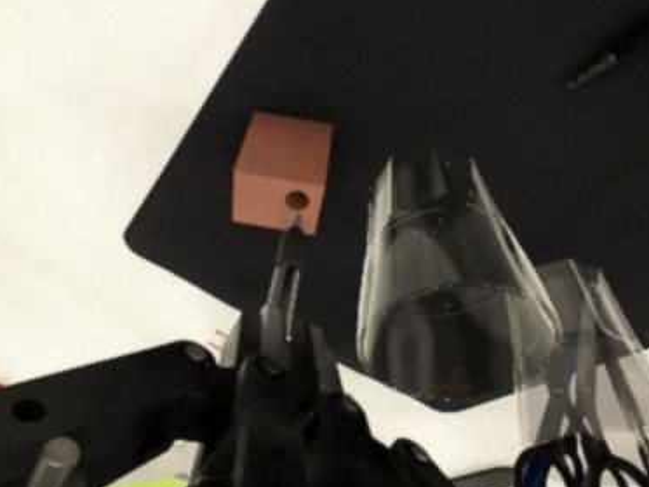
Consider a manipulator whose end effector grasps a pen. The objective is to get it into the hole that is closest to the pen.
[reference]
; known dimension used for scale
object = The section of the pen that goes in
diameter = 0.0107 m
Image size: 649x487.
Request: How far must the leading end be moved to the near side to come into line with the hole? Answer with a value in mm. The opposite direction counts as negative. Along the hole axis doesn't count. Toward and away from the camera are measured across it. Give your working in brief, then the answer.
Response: Leading end at (298, 214), hole at (297, 200)
Gap along the axis ≈ 14.2 mm
Pushed straight in, it lands at (302, 195)
Its miss has a component of 5.9 px to the near side
Scale that way ≈ 1.6 px/mm
Offset = 5.9 / 1.6 = 3.7 mm
So: -3.7
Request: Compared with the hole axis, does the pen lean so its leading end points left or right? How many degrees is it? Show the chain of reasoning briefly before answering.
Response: Leading end at (298, 214)
50 mm back along its center line: (283, 290)
If it were straight, that would be at (283, 298)
The difference has a component of 1.9 px left
At about 2.57 px/mm, that's 1.9 / 2.57 = 0.7 mm
Its tail end leans asin(0.7 / 50) = 1° that way, so its leading end points right
So: Right, 1°
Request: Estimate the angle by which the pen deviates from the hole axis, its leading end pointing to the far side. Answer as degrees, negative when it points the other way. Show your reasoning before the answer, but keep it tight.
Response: If it were straight, the pen would be seen about 42° from end-on
It's seen about 36° from end-on
Its tail end leans 42 - 36 = 6° to the near side, so its leading end points to the far side
So: 6
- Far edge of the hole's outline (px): (295, 209)
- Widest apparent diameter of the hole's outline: 24 px
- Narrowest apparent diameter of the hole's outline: 19 px
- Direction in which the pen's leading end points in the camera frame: [0.16, -0.68, 0.72]
